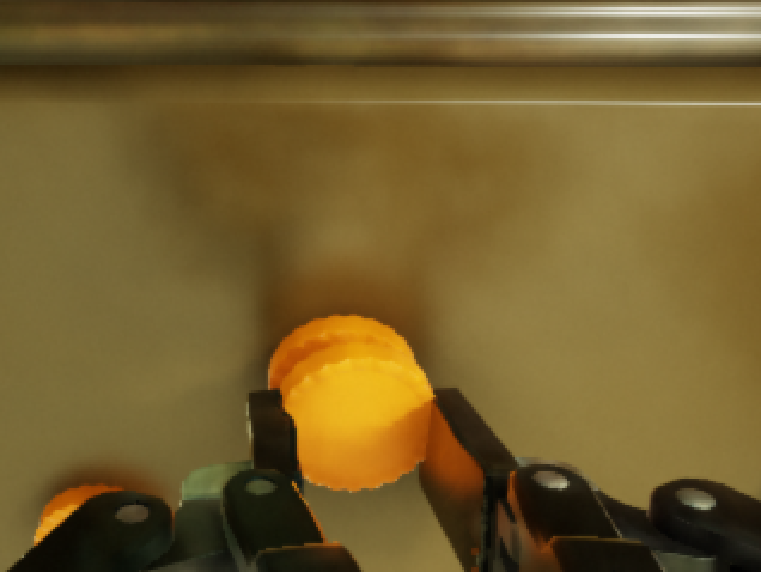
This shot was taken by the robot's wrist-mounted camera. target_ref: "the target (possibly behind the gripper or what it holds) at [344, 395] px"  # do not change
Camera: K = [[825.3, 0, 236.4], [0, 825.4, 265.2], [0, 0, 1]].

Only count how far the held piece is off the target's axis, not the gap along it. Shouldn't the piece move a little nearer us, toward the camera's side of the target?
No

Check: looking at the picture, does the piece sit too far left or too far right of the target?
Too far right

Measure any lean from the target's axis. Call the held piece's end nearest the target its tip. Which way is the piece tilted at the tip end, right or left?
Left

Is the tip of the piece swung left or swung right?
It's swung left.
